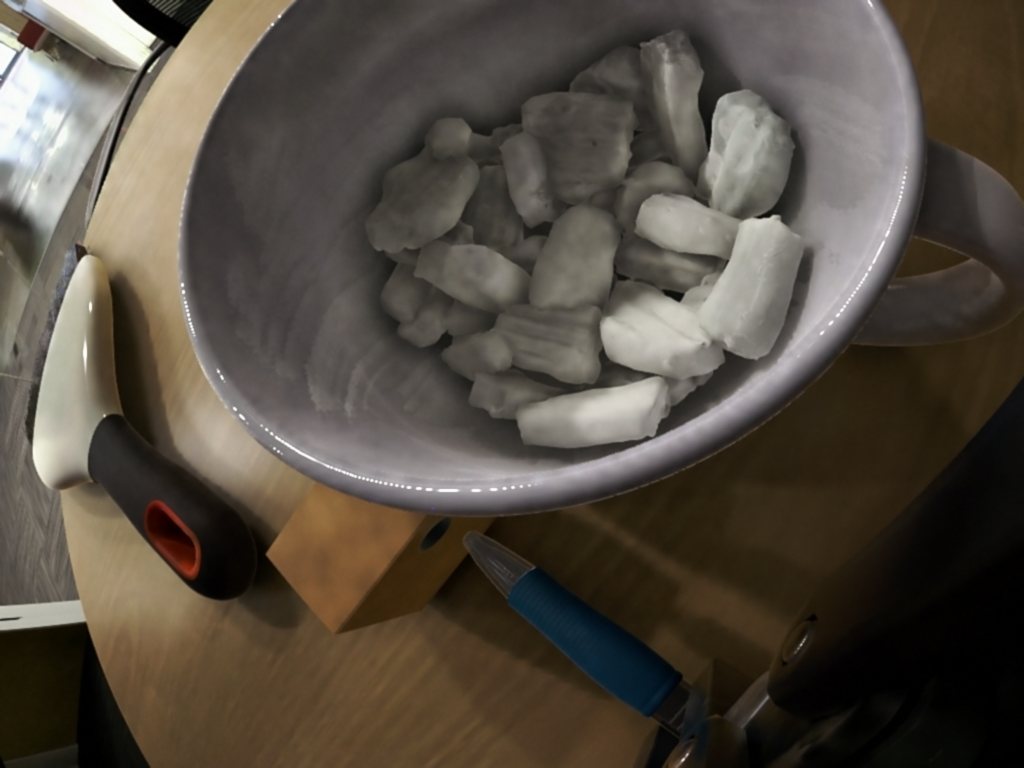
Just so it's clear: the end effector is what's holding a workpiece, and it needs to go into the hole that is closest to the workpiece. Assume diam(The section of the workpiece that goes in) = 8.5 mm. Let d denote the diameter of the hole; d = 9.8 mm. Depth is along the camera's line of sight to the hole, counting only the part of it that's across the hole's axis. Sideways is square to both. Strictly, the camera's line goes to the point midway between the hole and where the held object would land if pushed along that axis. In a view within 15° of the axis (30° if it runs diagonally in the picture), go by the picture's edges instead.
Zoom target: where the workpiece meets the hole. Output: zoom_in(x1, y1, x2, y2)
zoom_in(390, 440, 600, 650)
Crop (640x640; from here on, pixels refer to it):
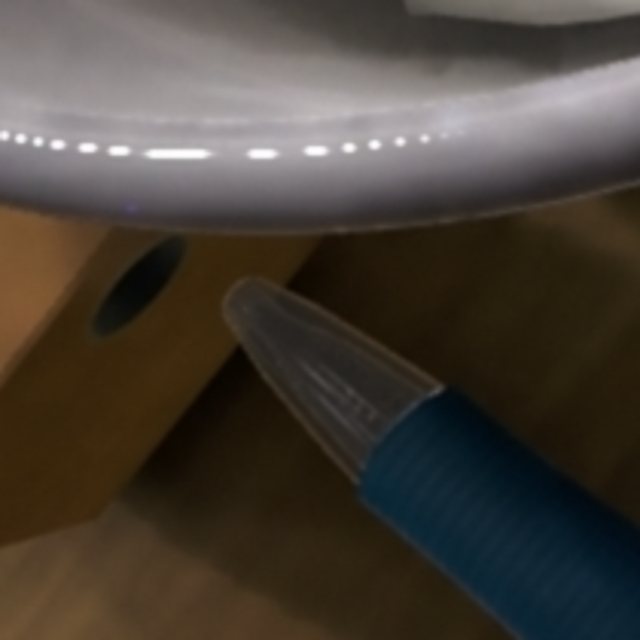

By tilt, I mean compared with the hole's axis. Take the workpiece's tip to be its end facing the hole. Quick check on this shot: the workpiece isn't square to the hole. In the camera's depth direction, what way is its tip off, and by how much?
Away from the camera, 13°

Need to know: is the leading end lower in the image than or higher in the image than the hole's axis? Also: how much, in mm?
4 mm higher

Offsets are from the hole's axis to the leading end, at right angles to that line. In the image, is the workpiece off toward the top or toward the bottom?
Top

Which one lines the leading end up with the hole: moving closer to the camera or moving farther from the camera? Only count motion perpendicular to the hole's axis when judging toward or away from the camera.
closer

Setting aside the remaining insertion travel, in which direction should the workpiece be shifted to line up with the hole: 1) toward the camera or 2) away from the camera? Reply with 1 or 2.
1

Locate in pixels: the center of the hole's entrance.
(140, 287)

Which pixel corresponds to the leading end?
(240, 294)

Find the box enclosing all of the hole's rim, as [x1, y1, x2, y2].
[91, 235, 187, 337]

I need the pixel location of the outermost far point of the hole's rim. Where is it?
(155, 298)

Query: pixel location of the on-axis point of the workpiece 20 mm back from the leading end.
(439, 471)

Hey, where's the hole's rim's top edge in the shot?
(185, 237)

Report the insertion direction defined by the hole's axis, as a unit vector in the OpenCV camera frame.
[-0.76, -0.54, 0.36]

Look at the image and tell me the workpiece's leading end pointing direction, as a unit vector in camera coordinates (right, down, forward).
[-0.70, -0.45, 0.55]

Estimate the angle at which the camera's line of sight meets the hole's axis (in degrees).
73

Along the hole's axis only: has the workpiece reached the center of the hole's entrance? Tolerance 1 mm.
no

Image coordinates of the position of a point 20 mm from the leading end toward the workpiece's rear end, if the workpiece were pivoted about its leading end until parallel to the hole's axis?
(454, 472)

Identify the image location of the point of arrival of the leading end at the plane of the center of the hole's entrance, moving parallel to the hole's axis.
(185, 247)

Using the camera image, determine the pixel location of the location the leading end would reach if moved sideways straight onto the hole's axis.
(195, 335)

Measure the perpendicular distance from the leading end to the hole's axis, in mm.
5
